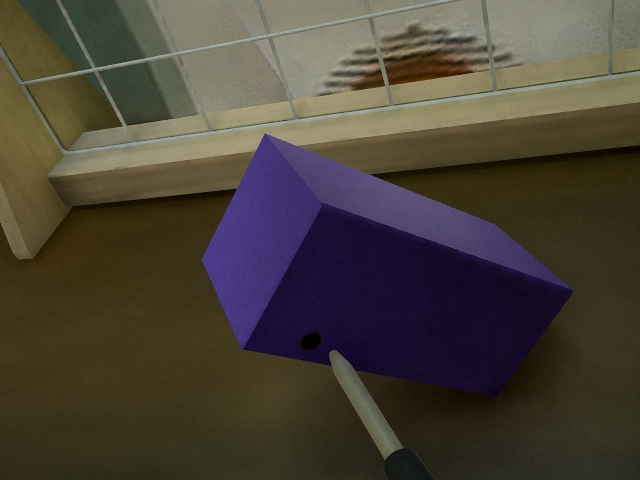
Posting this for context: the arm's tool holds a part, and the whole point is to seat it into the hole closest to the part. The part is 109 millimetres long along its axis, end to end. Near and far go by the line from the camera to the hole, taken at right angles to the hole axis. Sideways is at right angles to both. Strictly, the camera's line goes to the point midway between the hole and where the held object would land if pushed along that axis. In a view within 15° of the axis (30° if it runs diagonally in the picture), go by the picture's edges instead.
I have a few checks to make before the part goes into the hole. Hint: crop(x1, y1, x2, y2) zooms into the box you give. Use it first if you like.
crop(270, 320, 400, 450)
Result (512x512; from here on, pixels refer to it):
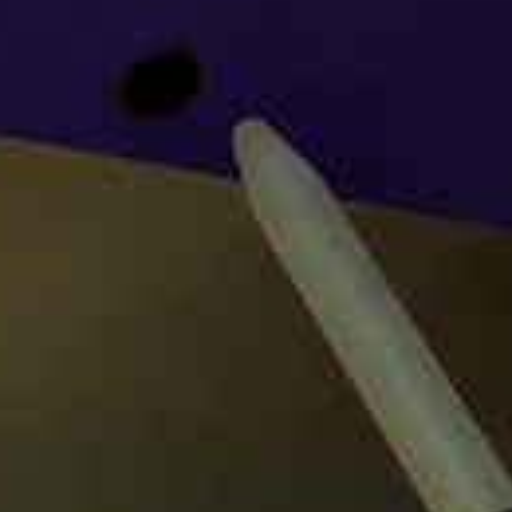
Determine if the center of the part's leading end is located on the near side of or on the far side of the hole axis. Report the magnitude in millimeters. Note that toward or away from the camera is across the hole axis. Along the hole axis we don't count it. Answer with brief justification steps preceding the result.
Leading end at (248, 132), hole at (161, 84)
Gap along the axis ≈ 5.8 mm
Pushed straight in, it lands at (214, 76)
Its miss has a component of 20.2 px to the far side
Scale that way ≈ 10.74 px/mm
Offset = 20.2 / 10.74 = 1.9 mm
Answer: Far side, 1.9 mm
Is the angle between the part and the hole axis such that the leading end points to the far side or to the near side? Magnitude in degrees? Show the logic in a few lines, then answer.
If it were straight, the part would be seen about 47° from end-on
It's seen about 49° from end-on
Its rear end leans 49 - 47 = 2° to the far side, so its leading end points to the near side
Answer: Near side, 2°
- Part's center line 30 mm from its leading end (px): (464, 486)
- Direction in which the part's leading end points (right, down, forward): [-0.38, -0.53, 0.76]
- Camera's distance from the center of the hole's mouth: 17.3 cm
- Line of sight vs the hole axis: 45°
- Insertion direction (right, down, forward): [-0.37, -0.50, 0.78]
